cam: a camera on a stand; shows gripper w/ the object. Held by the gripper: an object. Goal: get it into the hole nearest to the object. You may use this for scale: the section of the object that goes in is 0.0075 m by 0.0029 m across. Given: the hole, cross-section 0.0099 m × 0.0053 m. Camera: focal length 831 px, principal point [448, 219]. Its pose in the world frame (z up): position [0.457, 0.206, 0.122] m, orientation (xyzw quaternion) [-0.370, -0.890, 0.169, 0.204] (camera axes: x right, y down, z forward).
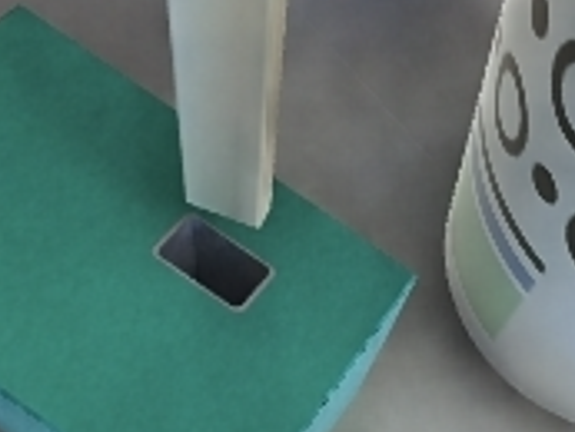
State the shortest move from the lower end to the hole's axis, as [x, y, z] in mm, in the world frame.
[2.8, 1.3, 0.0]
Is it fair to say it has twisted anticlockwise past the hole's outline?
Yes
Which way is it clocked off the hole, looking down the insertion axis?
Counterclockwise
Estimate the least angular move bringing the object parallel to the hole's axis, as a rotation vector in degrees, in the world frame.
[-2, 1, 0]
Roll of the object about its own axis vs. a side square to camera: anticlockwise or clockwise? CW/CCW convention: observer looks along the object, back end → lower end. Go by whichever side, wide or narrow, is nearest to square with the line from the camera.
clockwise
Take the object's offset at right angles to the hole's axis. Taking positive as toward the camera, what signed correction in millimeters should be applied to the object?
+3 mm
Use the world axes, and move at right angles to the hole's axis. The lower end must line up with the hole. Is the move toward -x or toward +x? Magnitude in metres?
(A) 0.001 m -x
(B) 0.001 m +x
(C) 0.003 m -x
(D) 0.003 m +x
D
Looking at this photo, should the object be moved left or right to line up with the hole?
It should be moved left.
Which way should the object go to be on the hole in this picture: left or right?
left
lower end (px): [228, 203]
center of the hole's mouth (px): [214, 261]
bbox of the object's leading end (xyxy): [183, 177, 271, 229]
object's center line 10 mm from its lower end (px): [228, 142]
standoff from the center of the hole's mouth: 0.007 m
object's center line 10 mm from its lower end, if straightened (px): [229, 146]
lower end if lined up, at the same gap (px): [214, 230]
